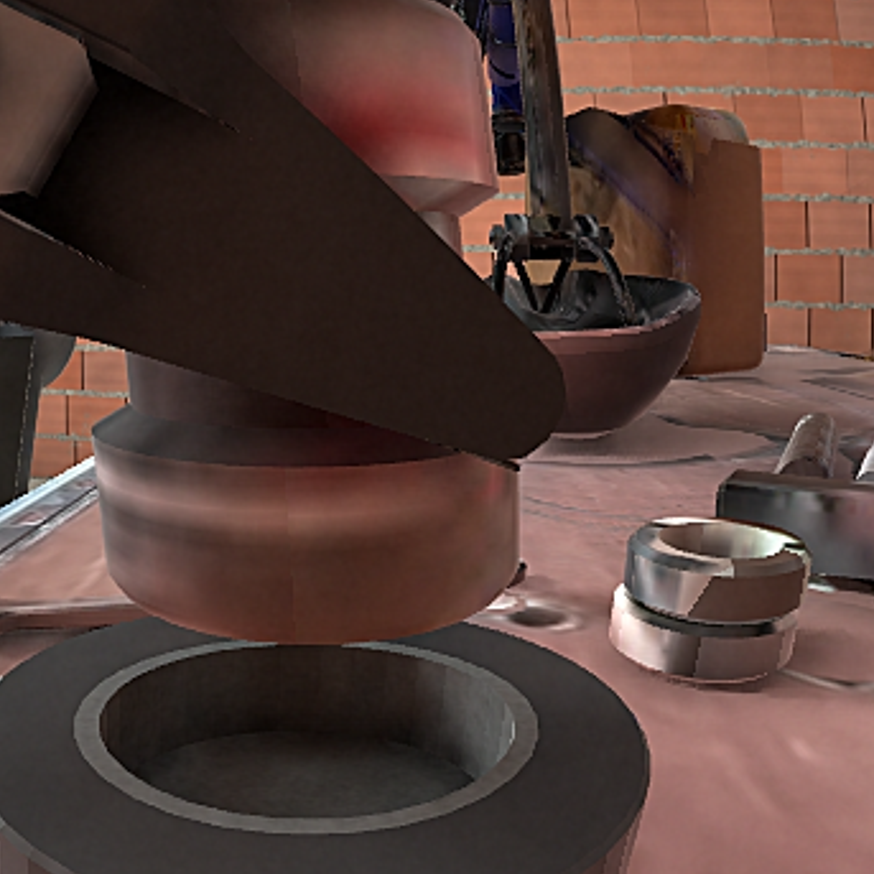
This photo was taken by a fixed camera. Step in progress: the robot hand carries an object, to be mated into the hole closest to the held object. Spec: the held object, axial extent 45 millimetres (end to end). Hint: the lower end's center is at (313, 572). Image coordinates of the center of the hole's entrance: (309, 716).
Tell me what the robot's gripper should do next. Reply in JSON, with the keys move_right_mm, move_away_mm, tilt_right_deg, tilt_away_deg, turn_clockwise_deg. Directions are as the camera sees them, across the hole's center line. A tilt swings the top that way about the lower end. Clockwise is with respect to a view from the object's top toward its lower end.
{"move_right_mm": 0.3, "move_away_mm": -0.3, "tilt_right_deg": 0, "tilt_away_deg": 1, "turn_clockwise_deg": 0}
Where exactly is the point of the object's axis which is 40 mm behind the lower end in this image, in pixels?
(311, 90)
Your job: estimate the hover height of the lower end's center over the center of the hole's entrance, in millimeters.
13.6 mm
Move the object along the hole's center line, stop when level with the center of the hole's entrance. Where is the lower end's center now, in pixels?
(305, 714)
